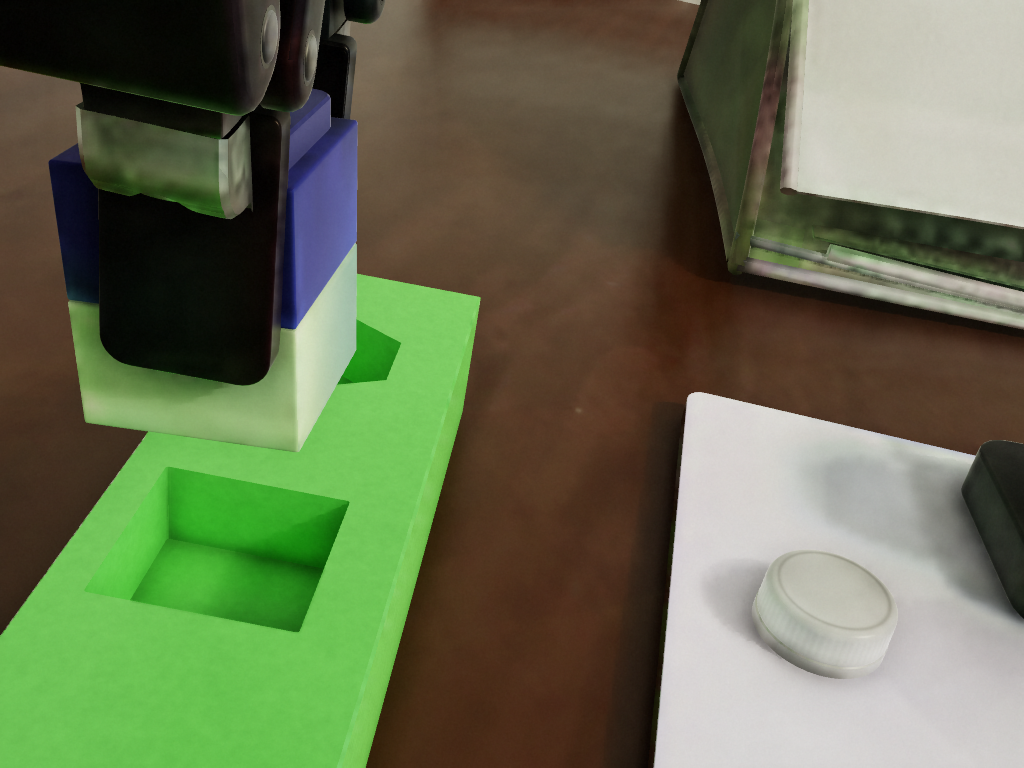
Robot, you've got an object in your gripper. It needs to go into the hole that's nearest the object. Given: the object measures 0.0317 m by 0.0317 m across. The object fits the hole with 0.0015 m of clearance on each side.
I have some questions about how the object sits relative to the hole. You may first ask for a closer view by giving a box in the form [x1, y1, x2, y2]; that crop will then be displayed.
[0, 200, 520, 720]
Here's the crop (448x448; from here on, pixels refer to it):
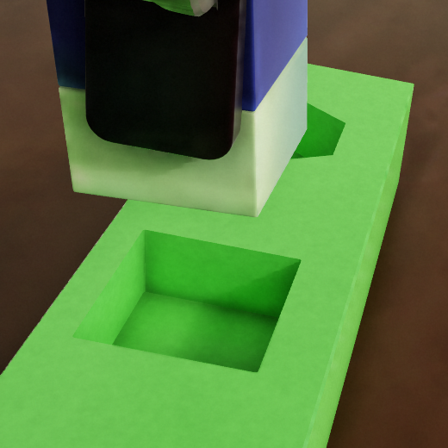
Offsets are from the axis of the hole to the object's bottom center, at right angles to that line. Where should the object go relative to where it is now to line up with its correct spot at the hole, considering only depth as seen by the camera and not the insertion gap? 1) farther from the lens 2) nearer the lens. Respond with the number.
1
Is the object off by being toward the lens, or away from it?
Toward the lens, 0.7 mm.
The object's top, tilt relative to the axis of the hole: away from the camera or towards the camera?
away
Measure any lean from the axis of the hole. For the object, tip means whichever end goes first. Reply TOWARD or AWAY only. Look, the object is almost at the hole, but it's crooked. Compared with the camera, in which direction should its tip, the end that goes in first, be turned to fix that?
AWAY
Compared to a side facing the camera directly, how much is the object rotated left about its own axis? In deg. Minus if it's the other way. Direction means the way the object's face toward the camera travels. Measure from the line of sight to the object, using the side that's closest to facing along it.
22
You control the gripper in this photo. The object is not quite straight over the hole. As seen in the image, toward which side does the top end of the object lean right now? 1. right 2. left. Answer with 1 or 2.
2
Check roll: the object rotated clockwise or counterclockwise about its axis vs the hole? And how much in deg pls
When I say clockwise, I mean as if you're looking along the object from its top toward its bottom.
clockwise, 2°
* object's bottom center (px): (198, 159)
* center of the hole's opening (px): (195, 295)
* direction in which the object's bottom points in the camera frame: [-0.08, 0.86, 0.50]
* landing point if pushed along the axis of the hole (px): (194, 297)
